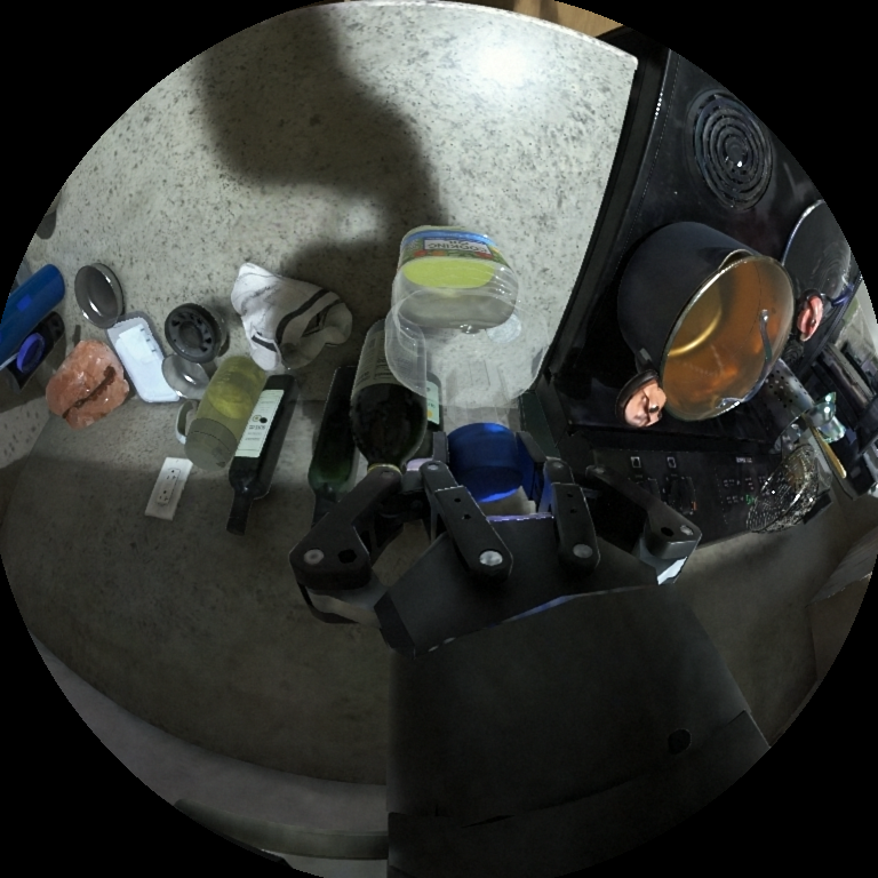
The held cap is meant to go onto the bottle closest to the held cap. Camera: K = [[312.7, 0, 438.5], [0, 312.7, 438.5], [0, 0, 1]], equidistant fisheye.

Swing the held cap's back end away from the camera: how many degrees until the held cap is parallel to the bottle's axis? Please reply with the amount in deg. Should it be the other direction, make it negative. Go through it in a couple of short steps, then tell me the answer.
If it were straight, the held cap would be seen about 54° from end-on
It's seen about 56° from end-on
Its back end leans 56 - 54 = 2° farther from the camera, so its leading end points closer to the camera
Answer: -2
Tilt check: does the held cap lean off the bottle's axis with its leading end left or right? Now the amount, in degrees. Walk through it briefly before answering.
Leading end at (478, 444)
20 mm back along its center line: (482, 475)
If it were straight, that would be at (483, 474)
The difference has a component of 0.6 px left
At about 1.9 px/mm, that's 0.6 / 1.9 = 0.3 mm
Its back end leans asin(0.3 / 20) = 1° that way, so its leading end points right
Answer: Right, 1°
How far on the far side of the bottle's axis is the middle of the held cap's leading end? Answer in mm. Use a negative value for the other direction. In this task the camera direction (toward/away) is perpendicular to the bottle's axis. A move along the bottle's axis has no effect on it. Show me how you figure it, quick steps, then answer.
Leading end at (478, 444), bottle at (479, 408)
Gap along the axis ≈ 14.6 mm
Pushed straight on, it lands at (476, 424)
Its miss has a component of 15.4 px farther from the camera
Scale that way ≈ 1.15 px/mm
Offset = 15.4 / 1.15 = 13.4 mm
Answer: 13.4
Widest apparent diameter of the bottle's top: 64 px
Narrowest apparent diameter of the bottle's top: 44 px
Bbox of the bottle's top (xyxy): [447, 385, 510, 429]
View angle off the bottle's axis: 47°
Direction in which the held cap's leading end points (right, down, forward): [-0.03, -0.81, 0.58]
